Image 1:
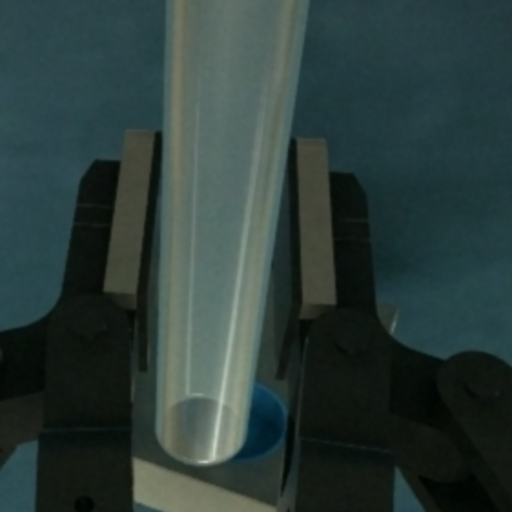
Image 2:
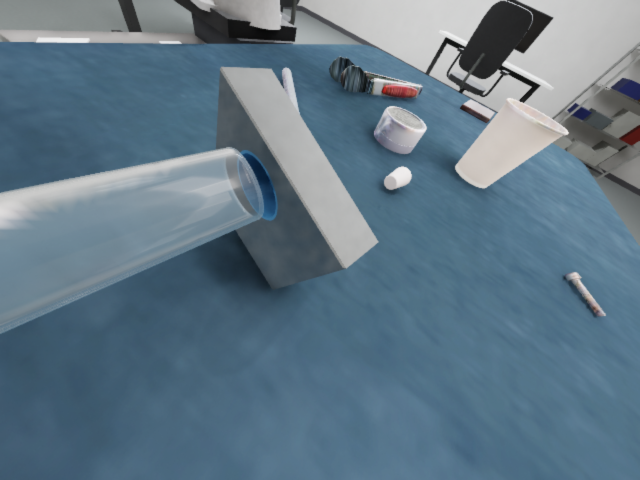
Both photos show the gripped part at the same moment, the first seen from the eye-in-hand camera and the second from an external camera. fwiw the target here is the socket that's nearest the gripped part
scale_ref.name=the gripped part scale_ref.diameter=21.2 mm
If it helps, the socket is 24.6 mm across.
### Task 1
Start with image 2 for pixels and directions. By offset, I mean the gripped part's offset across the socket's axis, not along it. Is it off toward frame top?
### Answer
Yes
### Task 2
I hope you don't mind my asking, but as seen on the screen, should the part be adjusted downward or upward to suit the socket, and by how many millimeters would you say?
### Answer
Downward, 1.9 mm
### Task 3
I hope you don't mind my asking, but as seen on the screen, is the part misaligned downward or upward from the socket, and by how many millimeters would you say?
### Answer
Upward, 1.9 mm
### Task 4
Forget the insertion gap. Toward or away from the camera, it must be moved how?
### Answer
Away from the camera
